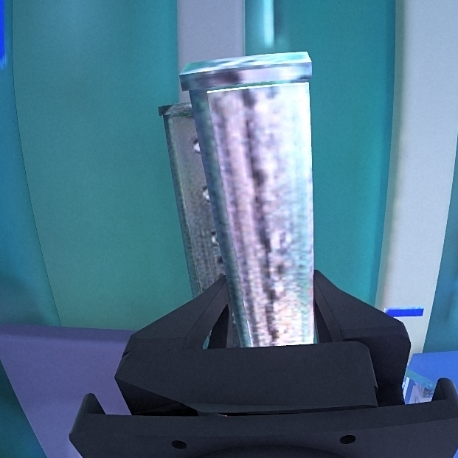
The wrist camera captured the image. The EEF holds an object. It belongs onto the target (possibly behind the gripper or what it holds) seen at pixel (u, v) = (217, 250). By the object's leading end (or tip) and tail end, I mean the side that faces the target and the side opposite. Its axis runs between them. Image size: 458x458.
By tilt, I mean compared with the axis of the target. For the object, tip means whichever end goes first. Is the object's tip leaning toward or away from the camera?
It's leaning toward the camera.

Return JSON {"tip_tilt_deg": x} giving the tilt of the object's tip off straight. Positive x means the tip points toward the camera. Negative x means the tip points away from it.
{"tip_tilt_deg": 18}

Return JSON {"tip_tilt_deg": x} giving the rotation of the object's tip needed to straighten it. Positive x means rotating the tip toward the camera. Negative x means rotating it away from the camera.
{"tip_tilt_deg": -18}

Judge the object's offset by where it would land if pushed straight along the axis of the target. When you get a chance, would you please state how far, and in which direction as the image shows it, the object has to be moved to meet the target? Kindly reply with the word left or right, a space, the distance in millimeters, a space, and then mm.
left 27.8 mm

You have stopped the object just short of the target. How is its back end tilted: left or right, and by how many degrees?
Right, 4°

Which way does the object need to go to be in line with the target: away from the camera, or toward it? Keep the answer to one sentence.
It needs to go away from the camera.

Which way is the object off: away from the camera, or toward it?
toward

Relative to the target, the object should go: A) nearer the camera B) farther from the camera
B
